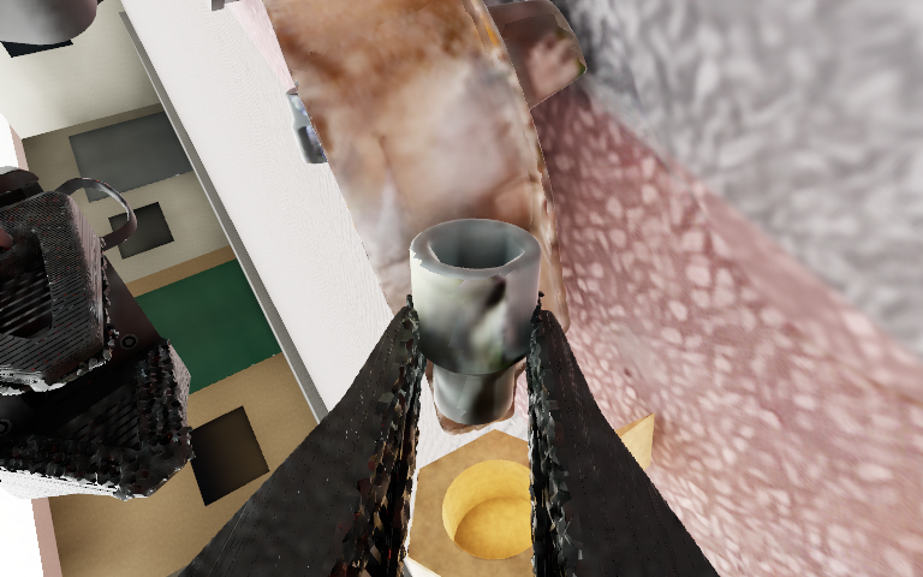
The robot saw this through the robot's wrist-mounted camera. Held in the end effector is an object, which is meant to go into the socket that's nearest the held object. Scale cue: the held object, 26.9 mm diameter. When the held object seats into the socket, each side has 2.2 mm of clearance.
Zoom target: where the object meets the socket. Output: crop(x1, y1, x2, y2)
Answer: crop(240, 67, 750, 577)
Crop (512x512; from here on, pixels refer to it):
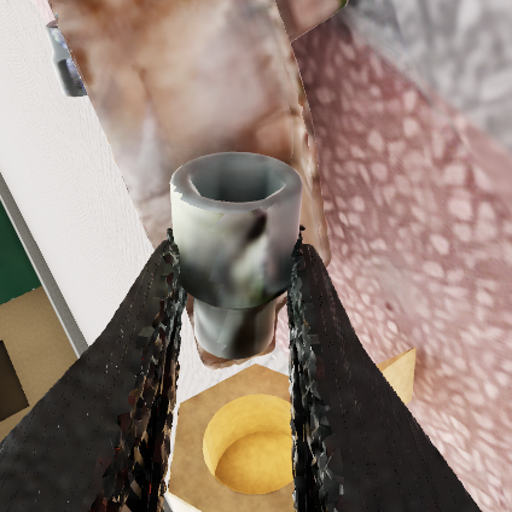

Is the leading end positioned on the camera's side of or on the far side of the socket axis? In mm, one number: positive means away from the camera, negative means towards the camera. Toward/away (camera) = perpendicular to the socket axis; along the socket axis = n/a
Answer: 2.3

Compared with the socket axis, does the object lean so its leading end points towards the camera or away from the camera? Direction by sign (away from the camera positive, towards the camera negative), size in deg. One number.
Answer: -1

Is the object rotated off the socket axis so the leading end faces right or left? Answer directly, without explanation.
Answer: Left

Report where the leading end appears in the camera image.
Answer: (234,331)

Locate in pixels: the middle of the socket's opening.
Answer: (256,439)

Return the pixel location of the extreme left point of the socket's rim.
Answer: (202,451)

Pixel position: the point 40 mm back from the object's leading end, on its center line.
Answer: (236,189)

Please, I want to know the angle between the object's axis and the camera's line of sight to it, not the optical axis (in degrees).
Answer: 46 deg

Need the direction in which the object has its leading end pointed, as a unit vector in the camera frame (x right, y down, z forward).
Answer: [0.00, 0.85, 0.53]

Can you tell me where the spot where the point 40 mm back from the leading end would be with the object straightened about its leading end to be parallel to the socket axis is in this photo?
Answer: (206,195)

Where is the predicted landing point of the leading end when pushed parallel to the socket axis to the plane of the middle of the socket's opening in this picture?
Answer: (254,432)
